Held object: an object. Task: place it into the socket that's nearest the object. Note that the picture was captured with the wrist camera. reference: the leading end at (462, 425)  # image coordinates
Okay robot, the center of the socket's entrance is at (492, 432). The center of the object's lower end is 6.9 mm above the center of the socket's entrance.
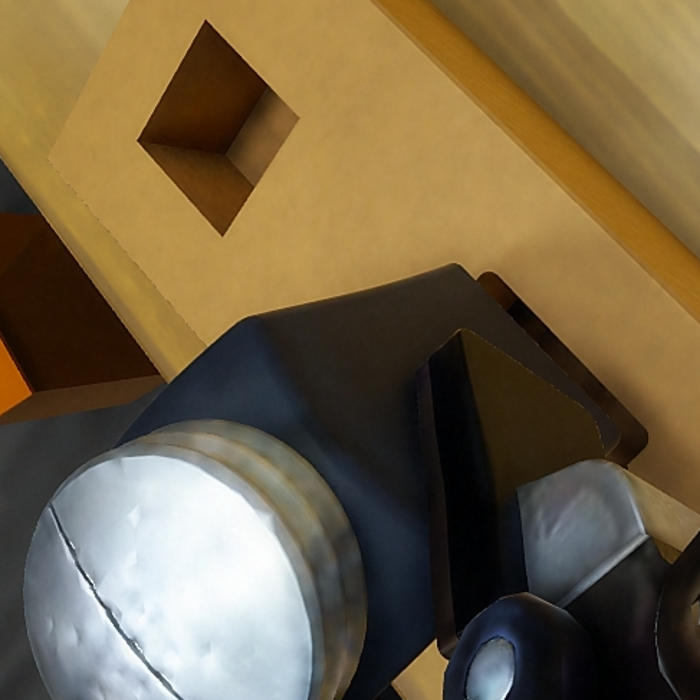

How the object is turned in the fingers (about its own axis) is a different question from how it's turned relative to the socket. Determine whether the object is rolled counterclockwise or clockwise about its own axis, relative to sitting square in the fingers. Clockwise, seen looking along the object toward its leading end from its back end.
Counterclockwise

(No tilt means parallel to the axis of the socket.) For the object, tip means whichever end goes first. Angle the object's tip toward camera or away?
toward

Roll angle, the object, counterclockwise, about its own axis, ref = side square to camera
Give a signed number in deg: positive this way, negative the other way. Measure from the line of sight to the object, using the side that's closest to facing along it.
+11

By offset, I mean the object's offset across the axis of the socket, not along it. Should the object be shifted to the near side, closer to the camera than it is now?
Yes

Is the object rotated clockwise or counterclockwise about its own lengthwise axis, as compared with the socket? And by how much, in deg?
Clockwise, 2°

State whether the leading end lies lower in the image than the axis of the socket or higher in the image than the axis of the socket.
Higher
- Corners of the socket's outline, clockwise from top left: (487, 264), (655, 437), (497, 592), (353, 428)
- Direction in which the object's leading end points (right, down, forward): [0.35, -0.24, 0.91]
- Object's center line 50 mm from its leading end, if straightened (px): (230, 504)
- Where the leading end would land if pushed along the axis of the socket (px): (482, 418)
